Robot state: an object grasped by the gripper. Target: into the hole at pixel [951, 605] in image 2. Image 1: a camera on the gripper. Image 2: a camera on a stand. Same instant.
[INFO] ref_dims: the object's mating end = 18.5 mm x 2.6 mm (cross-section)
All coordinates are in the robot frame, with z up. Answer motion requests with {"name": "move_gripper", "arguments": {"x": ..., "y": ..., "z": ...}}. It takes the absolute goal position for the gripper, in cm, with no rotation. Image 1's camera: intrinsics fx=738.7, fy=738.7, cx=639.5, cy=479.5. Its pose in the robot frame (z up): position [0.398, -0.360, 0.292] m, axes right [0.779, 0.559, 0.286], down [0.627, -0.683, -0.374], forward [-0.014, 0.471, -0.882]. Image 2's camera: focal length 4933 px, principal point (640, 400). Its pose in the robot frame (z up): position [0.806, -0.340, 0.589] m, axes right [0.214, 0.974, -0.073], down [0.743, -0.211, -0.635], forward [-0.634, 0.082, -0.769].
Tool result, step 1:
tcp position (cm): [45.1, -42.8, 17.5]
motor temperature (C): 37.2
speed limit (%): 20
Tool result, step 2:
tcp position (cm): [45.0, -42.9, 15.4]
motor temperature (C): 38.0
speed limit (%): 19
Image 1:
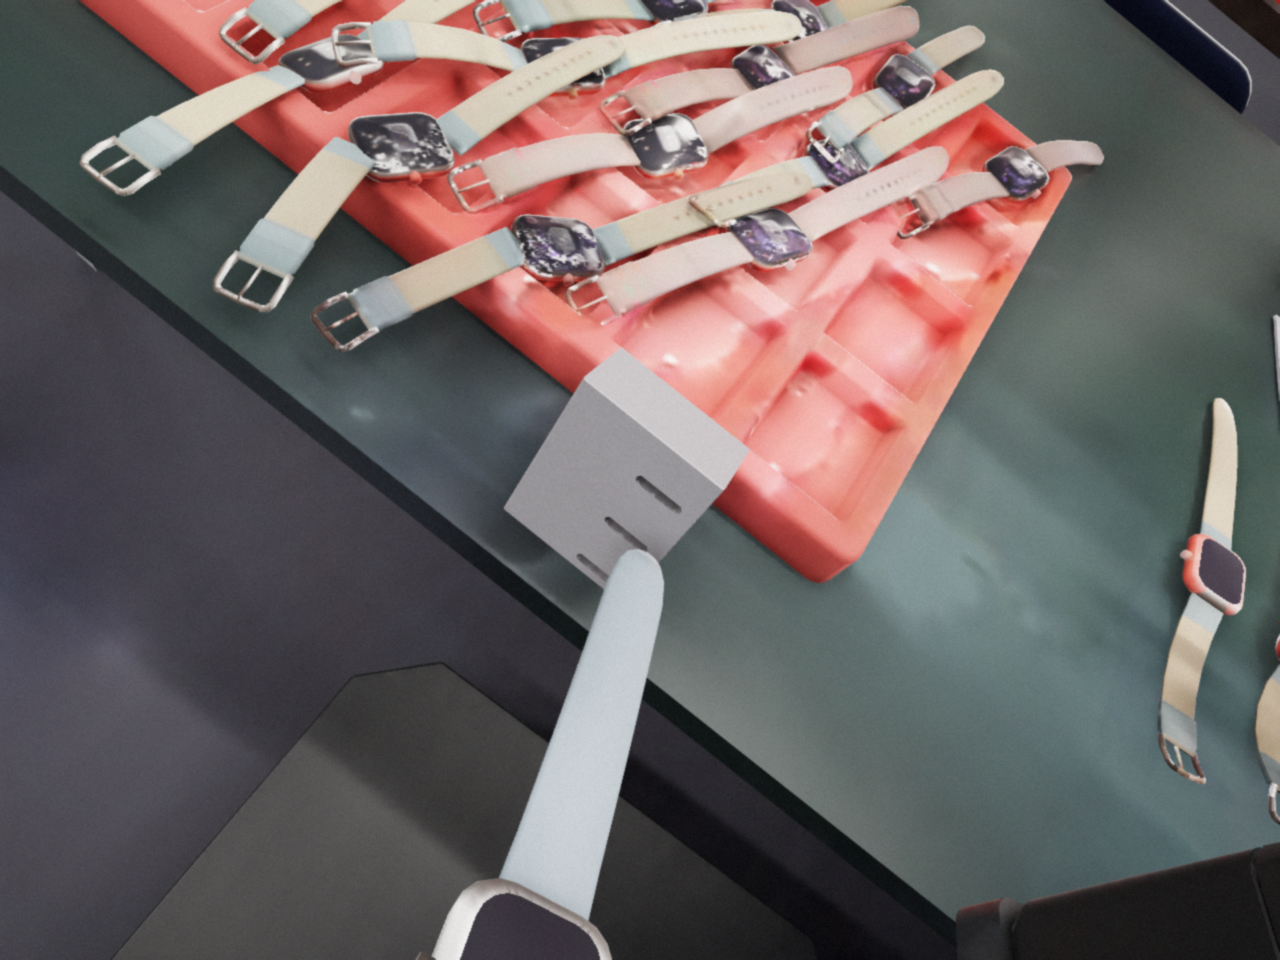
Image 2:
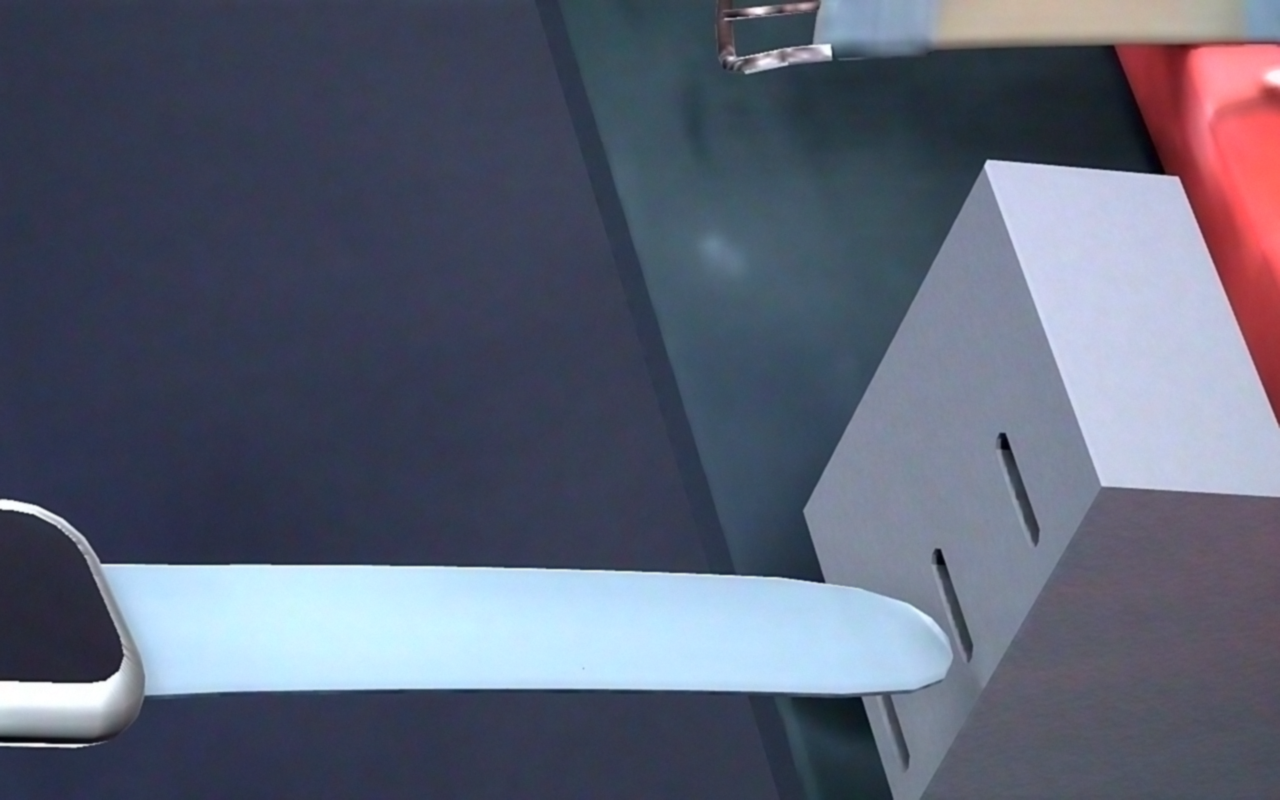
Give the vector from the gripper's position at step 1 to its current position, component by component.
[-0.1, -0.1, -2.1]
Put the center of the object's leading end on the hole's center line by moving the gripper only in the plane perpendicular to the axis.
{"name": "move_gripper", "arguments": {"x": 44.0, "y": -43.0, "z": 15.1}}
